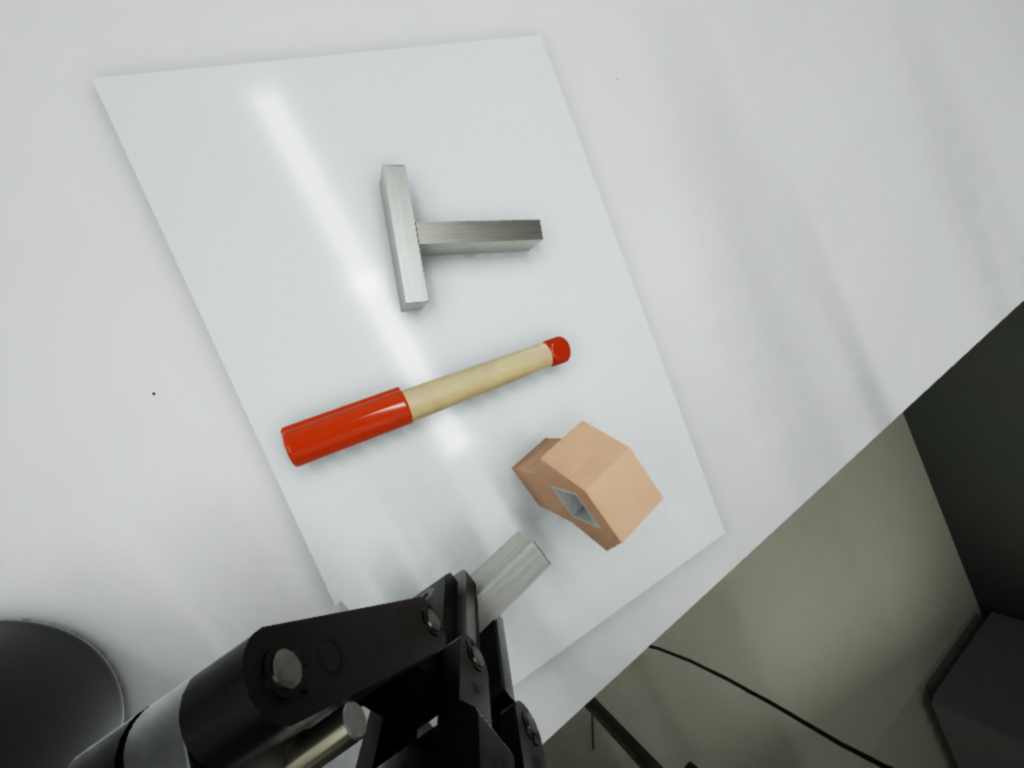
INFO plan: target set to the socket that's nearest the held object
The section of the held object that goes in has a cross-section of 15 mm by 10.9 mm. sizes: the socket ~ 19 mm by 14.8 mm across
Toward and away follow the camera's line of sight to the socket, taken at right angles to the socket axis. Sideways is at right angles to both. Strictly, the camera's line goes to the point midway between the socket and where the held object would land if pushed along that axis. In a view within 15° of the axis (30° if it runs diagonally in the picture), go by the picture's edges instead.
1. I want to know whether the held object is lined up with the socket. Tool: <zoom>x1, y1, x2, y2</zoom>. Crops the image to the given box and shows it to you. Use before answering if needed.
<zoom>470, 440, 690, 660</zoom>
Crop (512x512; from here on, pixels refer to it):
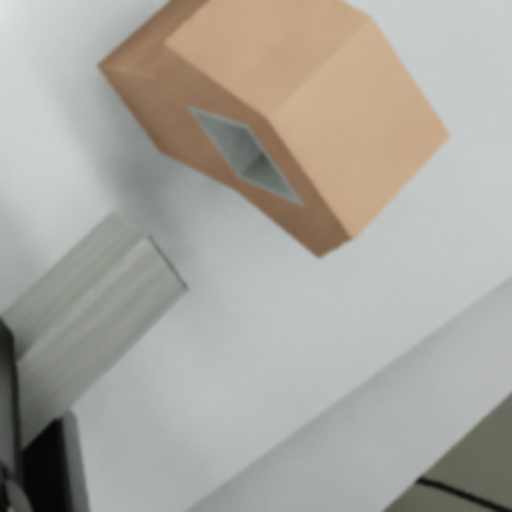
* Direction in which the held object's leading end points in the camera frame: [0.75, -0.58, 0.32]
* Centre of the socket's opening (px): (242, 153)
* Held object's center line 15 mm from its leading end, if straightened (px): (78, 318)
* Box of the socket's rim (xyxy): [193, 111, 296, 199]
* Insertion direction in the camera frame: [0.74, -0.59, 0.33]
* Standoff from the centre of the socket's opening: 22.6 mm
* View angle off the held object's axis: 82.0°

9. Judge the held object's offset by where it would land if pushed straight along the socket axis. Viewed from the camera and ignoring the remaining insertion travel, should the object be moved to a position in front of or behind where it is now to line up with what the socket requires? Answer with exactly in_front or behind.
behind

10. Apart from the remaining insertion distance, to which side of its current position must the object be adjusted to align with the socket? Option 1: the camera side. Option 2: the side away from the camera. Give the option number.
2

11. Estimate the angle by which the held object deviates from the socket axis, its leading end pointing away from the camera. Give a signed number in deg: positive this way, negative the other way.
-0.1

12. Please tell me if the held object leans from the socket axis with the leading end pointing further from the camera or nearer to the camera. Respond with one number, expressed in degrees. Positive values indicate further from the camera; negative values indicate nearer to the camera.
-0.1
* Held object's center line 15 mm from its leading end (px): (77, 317)

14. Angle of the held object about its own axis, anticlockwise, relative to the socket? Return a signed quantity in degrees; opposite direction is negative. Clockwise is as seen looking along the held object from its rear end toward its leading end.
-0.2
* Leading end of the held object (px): (149, 247)
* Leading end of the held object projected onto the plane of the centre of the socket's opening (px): (249, 149)
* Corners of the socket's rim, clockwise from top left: (193, 111), (246, 129), (296, 199), (239, 175)
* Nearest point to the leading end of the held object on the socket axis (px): (145, 249)
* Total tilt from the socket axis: 0.6°
